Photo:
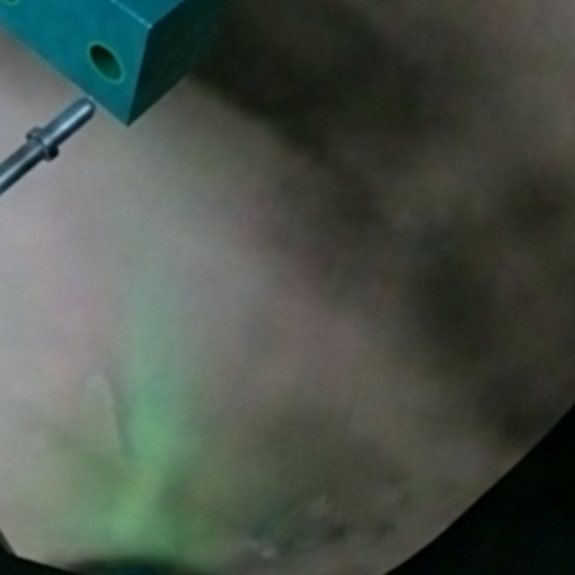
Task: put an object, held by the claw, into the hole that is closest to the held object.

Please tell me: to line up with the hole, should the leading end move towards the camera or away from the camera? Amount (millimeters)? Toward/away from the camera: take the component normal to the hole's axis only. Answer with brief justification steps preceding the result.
Leading end at [90, 103], hole at [105, 62]
Gap along the axis ≈ 14.9 mm
Pushed straight in, it lands at [122, 76]
Its miss has a component of 4.2 px towards the camera
Scale that way ≈ 1.62 px/mm
Offset = 4.2 / 1.62 = 2.6 mm
=> Away, 2.6 mm
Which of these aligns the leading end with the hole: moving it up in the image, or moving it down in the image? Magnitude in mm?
Up, 6.8 mm
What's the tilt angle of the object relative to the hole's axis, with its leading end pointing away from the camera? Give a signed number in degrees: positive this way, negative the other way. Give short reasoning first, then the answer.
Leading end at [90, 103]
30 mm back along its center line: [18, 164]
If it were straight, that would be at [19, 163]
The difference has a component of 2.1 px away from the camera
At about 1.17 px/mm, that's 2.1 / 1.17 = 1.8 mm
Its rear end leans asin(1.8 / 30) = 3° that way, so its leading end points towards the camera
=> -3
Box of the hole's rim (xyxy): [90, 44, 121, 80]
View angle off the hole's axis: 59°
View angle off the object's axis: 66°
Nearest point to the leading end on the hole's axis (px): [73, 88]
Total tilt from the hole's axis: 4°
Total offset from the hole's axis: 7.3 mm
